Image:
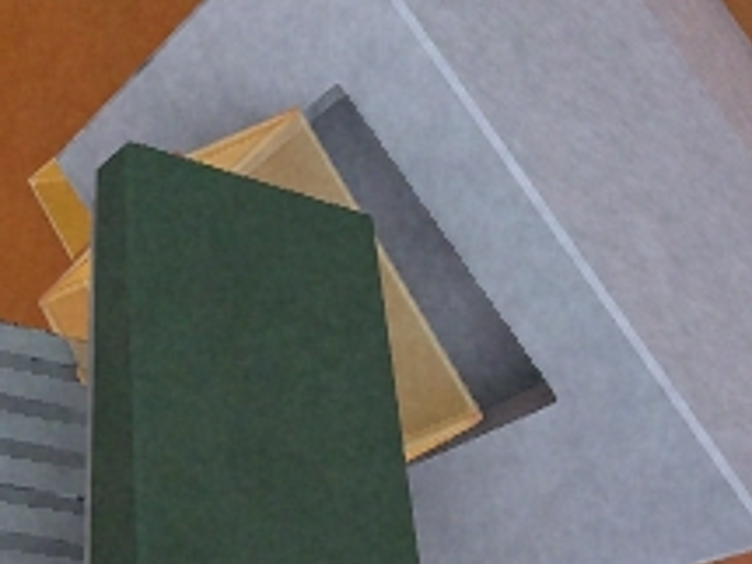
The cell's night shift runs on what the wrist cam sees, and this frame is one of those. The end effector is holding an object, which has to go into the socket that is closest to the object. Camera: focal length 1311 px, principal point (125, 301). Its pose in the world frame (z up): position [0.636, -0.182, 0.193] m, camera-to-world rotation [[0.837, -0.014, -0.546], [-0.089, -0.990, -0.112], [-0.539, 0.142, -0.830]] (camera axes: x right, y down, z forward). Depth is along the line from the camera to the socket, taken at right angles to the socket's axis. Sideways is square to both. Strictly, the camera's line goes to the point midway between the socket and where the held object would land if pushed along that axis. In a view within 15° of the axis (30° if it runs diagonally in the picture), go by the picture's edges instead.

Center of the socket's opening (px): (337, 308)
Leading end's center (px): (295, 327)
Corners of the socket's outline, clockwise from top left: (157, 234), (338, 81), (560, 401), (337, 498)
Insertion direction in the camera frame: [0.67, -0.41, 0.62]
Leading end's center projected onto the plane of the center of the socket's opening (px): (317, 311)
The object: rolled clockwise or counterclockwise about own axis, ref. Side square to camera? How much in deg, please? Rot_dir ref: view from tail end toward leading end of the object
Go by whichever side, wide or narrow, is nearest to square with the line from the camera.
9° counterclockwise
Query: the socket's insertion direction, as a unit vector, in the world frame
[0.23, 0.28, -0.93]
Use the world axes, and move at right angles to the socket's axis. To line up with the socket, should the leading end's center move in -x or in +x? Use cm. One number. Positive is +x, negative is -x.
0.25
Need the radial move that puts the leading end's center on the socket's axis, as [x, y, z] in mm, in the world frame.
[2.5, 0.4, 0.7]
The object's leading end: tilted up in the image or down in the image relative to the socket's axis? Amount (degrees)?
9° down
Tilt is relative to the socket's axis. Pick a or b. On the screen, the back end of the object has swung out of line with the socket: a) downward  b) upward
b
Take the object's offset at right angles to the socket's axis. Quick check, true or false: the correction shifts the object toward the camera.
True
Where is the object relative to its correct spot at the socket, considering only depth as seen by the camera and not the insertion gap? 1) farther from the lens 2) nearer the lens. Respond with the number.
1
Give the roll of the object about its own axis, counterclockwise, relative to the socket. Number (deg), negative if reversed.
3
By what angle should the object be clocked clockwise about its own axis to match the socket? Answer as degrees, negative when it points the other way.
3
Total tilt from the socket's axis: 9°
